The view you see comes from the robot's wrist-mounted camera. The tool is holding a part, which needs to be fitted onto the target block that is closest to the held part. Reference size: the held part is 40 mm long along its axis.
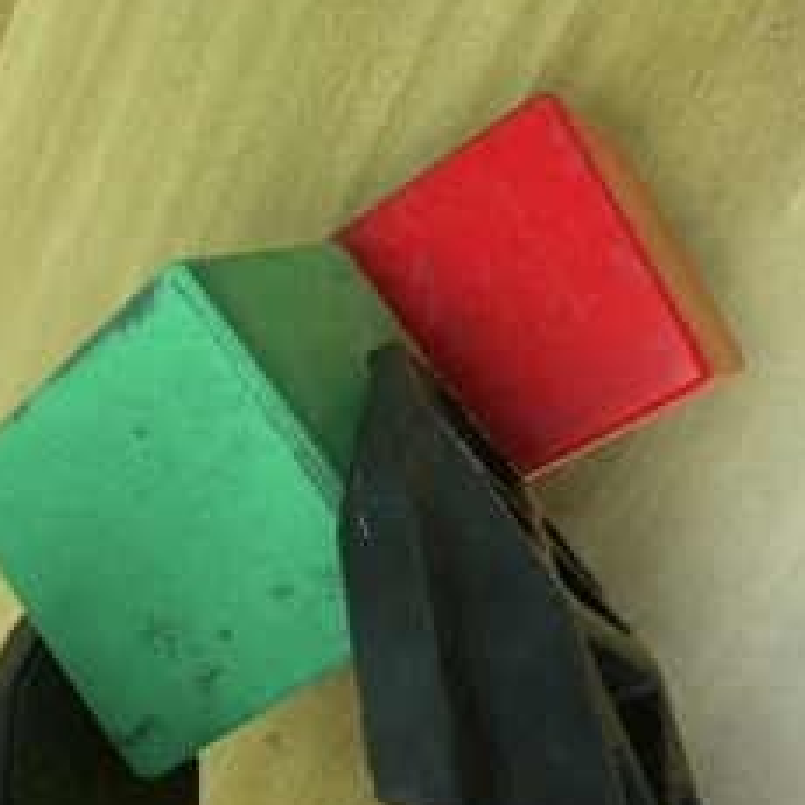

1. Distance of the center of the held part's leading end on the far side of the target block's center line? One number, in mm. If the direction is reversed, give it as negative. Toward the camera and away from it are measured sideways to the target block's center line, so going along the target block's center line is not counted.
21.4
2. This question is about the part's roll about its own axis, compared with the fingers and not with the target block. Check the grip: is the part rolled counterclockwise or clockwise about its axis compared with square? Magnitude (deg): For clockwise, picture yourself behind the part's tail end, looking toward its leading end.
7° counterclockwise
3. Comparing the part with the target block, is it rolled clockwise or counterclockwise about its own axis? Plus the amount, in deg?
6° counterclockwise
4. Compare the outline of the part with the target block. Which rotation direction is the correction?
Clockwise
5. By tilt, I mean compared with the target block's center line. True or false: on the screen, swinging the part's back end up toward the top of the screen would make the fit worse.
False
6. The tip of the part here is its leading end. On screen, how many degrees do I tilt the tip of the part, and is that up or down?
6°, down
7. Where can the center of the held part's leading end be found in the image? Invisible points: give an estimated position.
(314, 457)
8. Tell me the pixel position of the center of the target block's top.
(481, 317)
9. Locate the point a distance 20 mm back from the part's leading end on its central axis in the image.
(245, 494)
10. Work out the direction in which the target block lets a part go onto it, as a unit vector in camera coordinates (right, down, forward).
[0.50, -0.13, 0.86]
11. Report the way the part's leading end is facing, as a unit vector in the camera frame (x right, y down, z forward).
[0.48, -0.23, 0.85]
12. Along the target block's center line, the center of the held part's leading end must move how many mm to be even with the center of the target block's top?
8.1 mm
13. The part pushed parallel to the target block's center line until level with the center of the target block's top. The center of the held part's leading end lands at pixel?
(340, 451)
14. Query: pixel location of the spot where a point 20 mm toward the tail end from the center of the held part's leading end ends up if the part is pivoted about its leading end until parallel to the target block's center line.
(241, 475)
